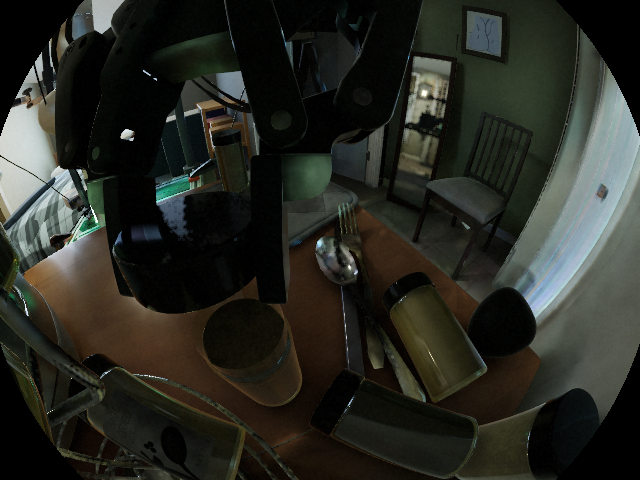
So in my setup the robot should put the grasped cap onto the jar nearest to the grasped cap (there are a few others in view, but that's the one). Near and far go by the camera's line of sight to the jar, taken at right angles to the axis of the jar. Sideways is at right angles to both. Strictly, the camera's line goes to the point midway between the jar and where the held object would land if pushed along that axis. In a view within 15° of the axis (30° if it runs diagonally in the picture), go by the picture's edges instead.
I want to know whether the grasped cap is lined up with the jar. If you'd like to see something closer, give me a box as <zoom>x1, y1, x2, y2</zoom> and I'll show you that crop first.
<zoom>50, 150, 320, 420</zoom>
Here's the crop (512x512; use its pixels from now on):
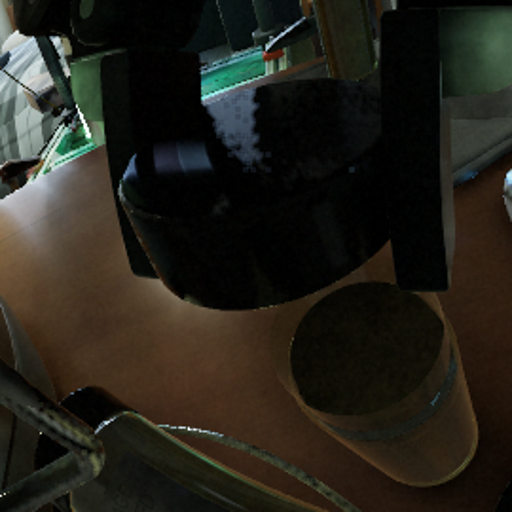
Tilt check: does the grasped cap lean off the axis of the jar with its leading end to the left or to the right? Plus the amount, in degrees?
6.7° left
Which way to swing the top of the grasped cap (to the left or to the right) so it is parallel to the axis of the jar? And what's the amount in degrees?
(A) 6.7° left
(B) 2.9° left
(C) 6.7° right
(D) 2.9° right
A
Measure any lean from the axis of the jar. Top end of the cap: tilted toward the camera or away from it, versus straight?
Away
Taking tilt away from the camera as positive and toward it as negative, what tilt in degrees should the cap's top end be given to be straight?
-7.6°
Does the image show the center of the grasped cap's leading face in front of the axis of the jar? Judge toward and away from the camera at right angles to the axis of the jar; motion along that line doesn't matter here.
no
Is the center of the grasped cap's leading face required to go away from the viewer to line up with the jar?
no
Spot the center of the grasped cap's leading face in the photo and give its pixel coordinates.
x=275, y=207
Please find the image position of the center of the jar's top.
x=363, y=346
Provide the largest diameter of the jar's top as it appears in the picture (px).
157
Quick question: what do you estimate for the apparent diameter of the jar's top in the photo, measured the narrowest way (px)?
139
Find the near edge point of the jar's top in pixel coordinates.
x=407, y=410
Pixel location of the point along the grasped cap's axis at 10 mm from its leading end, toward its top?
x=258, y=152
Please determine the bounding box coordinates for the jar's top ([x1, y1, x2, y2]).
[290, 281, 443, 423]
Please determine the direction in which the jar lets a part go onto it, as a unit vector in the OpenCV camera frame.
[0.00, 0.75, 0.66]
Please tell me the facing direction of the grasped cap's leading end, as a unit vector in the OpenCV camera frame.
[-0.01, 0.86, 0.52]
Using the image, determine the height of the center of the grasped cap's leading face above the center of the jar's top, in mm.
45.0
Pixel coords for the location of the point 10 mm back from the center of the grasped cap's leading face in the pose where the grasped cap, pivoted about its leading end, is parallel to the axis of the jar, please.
x=252, y=158
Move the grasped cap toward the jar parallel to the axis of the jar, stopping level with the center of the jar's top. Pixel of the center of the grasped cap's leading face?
x=351, y=341
